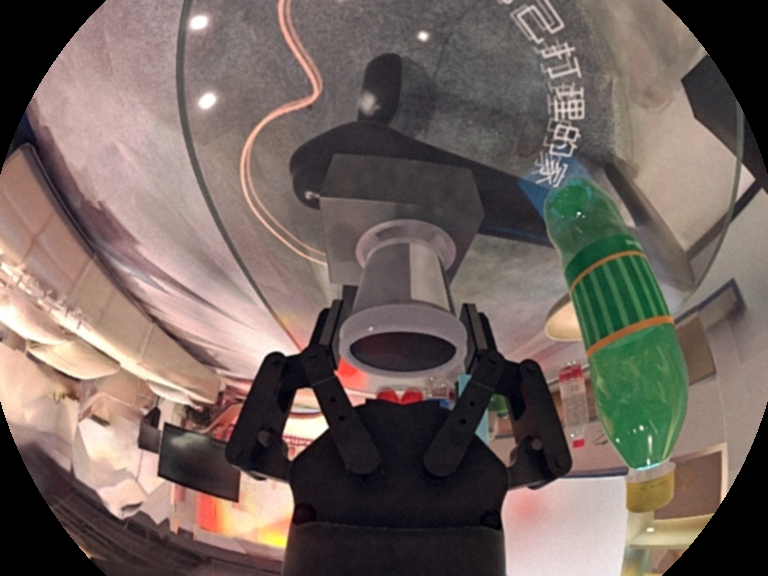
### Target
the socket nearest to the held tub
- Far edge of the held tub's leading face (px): (404, 286)
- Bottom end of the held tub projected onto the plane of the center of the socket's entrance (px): (404, 255)
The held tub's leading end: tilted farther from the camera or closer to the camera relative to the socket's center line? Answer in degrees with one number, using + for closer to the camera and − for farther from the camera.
-5.6
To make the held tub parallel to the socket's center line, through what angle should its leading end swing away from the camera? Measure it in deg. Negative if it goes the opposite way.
-5.6
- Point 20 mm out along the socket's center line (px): (405, 279)
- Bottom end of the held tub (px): (404, 263)
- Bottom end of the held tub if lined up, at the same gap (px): (405, 263)
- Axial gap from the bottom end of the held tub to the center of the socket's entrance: 7.0 mm
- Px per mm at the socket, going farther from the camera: 0.9
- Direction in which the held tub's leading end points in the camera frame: [0.06, -0.79, 0.61]
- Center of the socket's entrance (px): (405, 255)
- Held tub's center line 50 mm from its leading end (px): (403, 328)
